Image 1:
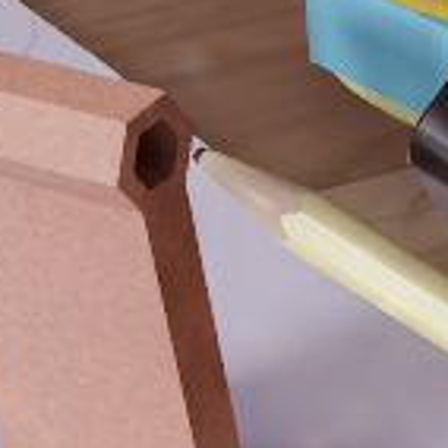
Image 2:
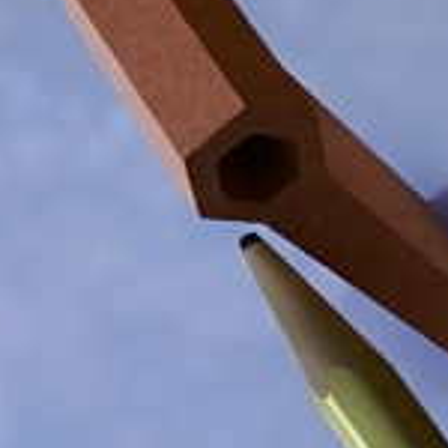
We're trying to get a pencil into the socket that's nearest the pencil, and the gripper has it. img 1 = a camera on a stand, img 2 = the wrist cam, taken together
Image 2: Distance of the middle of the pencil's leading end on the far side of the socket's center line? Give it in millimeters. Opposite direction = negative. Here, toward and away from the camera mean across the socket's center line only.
-3.5
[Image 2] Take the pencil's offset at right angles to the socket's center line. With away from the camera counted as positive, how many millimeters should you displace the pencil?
3.5 mm
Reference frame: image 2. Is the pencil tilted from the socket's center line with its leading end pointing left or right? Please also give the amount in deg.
Left, 2°
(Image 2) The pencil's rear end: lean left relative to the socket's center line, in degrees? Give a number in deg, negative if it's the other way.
-2
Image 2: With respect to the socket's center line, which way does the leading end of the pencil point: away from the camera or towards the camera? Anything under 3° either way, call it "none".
Towards
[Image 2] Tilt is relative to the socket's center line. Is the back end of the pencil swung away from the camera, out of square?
Yes
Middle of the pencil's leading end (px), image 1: (194, 151)
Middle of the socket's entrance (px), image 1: (156, 154)
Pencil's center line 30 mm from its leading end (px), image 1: (394, 278)
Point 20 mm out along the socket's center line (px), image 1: (289, 188)
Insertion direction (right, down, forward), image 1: [-0.77, -0.19, 0.61]
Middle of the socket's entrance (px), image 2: (259, 169)
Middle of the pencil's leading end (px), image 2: (245, 234)
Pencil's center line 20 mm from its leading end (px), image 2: (374, 412)
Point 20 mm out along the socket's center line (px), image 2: (356, 310)
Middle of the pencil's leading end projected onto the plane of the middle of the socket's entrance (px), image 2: (200, 167)
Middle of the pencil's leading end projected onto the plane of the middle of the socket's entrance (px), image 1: (131, 135)
